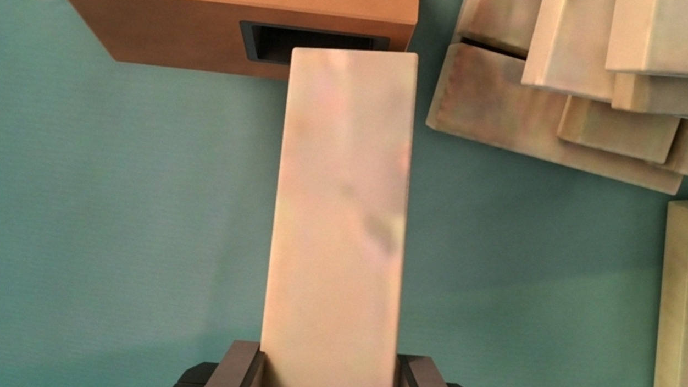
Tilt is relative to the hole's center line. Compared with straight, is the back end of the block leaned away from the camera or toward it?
Away from the camera
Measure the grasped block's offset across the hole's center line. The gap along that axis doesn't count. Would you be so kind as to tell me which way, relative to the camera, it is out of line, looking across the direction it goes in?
Toward the camera
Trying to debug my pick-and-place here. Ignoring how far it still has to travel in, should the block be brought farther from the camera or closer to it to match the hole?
Farther
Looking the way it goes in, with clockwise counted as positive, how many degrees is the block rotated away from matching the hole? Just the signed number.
-8.9
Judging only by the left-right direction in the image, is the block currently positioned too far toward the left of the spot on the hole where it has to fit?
No
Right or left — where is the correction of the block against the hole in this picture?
Left
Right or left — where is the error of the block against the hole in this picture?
Right
